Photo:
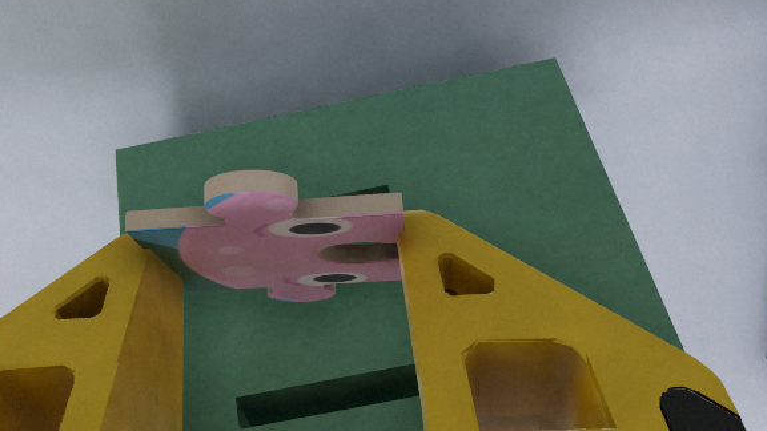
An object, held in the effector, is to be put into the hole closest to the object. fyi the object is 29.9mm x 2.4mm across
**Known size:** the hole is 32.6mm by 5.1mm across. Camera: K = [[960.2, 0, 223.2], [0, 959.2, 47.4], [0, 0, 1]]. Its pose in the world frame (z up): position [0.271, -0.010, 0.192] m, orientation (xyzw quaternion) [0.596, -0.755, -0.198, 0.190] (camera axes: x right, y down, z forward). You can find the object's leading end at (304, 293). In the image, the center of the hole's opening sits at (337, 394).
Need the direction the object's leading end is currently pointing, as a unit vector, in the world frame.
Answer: [-0.86, -0.03, -0.51]

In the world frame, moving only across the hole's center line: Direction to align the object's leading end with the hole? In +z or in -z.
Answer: +z

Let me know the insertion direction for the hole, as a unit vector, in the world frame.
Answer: [-0.95, 0.00, -0.32]

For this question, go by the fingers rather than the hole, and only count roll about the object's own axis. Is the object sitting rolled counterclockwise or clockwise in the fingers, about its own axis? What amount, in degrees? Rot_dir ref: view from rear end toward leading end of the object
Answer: Clockwise, 1°

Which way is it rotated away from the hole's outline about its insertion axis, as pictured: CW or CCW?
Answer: CW

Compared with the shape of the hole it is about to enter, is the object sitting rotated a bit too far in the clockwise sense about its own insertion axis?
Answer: Yes

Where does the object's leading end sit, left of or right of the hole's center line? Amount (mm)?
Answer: Left, 0.4 mm

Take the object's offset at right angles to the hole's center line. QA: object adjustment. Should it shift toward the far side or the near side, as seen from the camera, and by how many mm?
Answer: Near side, 6.5 mm

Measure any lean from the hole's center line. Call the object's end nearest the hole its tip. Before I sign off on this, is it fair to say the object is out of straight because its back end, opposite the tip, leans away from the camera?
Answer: No
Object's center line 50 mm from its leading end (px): (244, 184)
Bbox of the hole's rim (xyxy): [235, 359, 443, 429]
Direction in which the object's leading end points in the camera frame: [0.19, 0.44, 0.88]
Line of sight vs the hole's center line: 19°
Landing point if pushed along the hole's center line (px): (323, 356)
